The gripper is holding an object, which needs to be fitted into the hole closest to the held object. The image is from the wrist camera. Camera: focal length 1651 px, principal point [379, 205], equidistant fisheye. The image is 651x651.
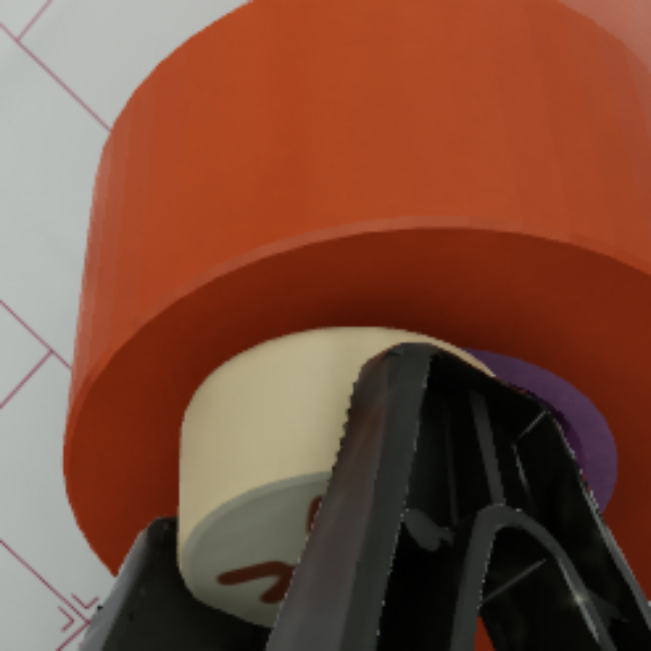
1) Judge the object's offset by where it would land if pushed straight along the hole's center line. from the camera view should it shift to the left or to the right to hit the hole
to the right
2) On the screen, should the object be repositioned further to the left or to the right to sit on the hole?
It should be repositioned further to the right.
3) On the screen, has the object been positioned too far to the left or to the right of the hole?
It has been positioned too far to the left.
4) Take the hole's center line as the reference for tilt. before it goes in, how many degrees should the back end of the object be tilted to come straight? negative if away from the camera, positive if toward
+6°
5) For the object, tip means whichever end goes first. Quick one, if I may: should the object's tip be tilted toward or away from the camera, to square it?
Away
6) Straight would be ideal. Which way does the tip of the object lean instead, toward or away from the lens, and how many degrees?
Toward the lens, 6°
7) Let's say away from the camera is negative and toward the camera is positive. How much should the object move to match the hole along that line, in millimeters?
-12 mm
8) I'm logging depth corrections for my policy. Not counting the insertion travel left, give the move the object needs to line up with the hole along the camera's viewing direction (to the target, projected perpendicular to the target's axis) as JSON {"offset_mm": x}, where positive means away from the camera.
{"offset_mm": 12}
